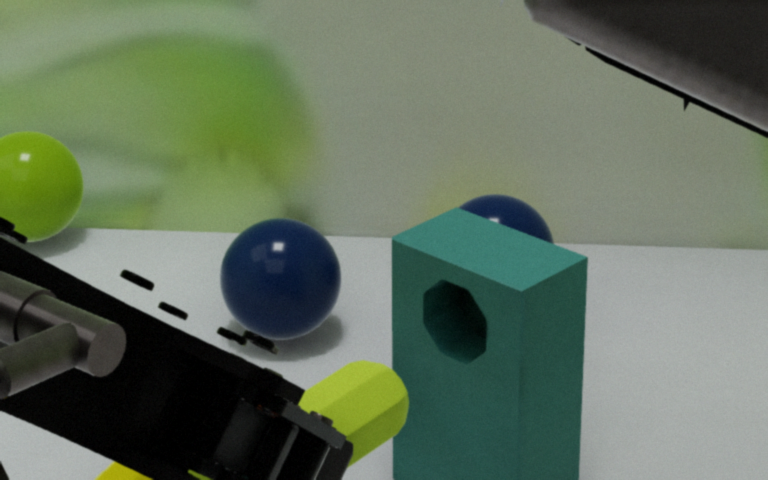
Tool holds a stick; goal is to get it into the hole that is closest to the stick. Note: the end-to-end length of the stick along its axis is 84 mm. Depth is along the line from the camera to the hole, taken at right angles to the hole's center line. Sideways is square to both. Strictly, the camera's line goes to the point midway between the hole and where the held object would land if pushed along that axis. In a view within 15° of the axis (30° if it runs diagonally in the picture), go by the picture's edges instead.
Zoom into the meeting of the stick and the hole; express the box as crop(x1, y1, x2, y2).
crop(240, 170, 550, 480)
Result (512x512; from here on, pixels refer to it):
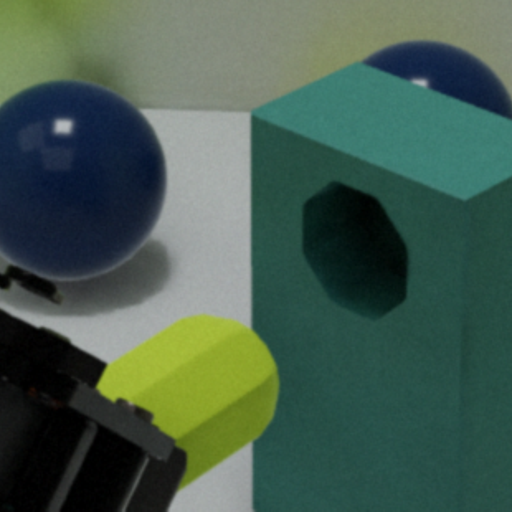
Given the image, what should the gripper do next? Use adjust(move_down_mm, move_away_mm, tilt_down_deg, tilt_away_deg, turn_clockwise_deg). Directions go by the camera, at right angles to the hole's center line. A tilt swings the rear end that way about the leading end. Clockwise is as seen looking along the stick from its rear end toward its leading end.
adjust(-6.6, 0.5, -4, 2, 0)
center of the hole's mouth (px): (354, 251)
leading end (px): (240, 364)
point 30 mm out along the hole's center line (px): (206, 327)
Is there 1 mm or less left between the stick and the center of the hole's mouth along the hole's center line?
no
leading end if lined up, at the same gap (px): (215, 322)
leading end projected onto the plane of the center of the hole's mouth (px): (378, 291)
